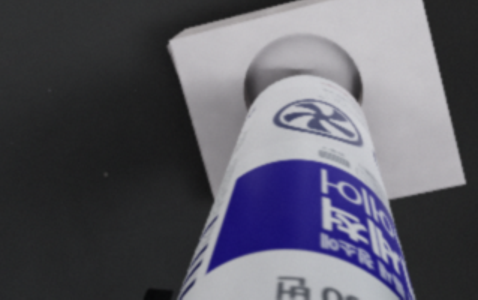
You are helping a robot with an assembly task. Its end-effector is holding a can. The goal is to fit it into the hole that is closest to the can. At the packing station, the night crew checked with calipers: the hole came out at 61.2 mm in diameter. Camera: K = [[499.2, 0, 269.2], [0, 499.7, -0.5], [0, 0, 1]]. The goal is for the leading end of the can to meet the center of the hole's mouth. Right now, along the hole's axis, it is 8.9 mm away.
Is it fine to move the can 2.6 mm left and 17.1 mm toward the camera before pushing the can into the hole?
Yes. It's already straight, so go ahead.
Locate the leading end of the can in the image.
(305, 131)
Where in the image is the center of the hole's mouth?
(302, 92)
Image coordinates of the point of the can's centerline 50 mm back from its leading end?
(303, 179)
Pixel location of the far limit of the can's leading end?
(303, 186)
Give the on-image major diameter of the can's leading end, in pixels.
117 px
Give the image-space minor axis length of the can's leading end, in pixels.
111 px
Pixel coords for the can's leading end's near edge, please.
(308, 74)
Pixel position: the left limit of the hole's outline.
(243, 88)
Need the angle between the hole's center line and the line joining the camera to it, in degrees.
17°
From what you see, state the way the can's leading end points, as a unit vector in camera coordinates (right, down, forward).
[0.09, -0.13, 0.99]
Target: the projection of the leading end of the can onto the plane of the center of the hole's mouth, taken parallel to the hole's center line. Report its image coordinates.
(306, 124)
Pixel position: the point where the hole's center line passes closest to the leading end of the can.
(302, 97)
